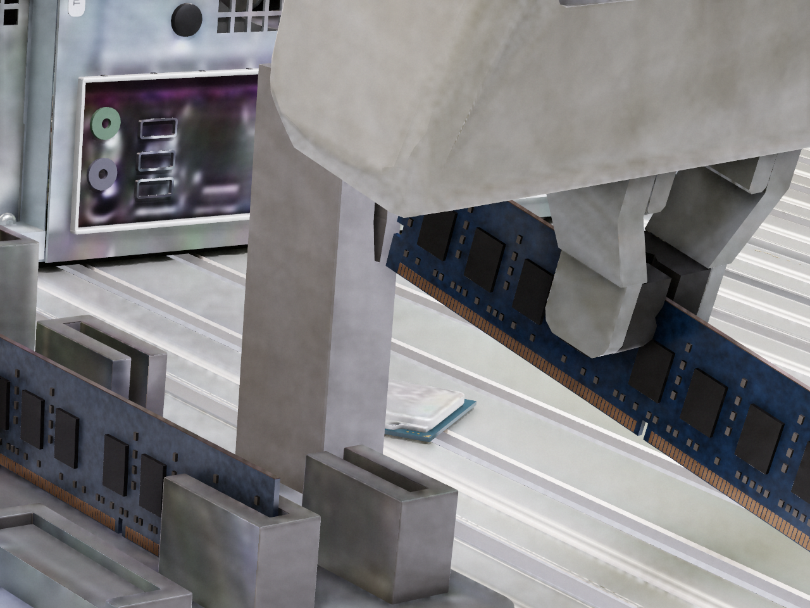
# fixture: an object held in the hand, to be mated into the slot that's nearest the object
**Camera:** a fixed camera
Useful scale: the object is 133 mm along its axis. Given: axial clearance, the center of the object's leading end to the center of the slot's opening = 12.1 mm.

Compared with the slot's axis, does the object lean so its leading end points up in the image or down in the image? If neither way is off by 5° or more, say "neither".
up

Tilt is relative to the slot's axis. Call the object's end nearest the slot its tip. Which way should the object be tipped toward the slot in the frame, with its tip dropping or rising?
dropping

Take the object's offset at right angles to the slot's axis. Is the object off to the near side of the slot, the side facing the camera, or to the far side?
near

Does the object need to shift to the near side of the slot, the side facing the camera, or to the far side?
far

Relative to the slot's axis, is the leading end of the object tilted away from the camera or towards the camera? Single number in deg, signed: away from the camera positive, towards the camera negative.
-10.7

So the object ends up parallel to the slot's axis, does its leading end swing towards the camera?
no

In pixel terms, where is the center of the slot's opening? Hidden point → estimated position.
(381,196)

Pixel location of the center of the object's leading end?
(403,204)

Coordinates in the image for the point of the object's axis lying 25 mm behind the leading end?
(481,255)

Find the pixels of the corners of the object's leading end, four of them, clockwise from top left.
(416,143), (421,142), (389,264), (385,265)

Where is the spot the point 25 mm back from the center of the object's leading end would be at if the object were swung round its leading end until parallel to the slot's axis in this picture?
(476,231)

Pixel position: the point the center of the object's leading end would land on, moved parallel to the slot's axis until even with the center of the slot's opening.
(369,192)
